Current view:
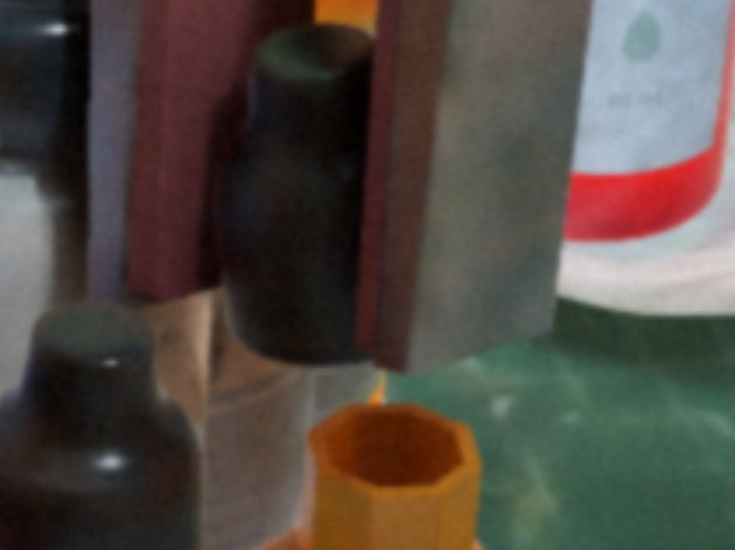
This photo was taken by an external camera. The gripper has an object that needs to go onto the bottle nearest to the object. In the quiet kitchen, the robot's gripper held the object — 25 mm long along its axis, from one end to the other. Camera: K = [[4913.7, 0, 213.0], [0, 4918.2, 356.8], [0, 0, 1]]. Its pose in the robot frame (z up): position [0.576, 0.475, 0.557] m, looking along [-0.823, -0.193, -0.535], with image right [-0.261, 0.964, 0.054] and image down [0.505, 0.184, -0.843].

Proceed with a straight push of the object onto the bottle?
No. Tilt the object's top 10 deg right and 3 deg to the near side, pivoting on its bottom. Move the object 5 mm right and 3 mm to the near side. Then guide it straight on.

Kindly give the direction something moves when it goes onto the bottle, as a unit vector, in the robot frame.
[0.00, 0.00, -1.00]

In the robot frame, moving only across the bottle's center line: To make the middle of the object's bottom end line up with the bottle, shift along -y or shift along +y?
+y

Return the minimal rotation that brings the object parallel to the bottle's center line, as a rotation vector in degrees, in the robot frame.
[-10, 1, 0]
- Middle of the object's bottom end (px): (341, 312)
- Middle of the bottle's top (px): (393, 449)
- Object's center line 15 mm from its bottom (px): (324, 152)
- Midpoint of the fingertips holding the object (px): (321, 305)
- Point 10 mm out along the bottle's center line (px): (402, 348)
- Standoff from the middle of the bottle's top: 11 mm
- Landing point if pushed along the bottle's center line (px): (332, 424)
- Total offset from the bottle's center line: 6 mm
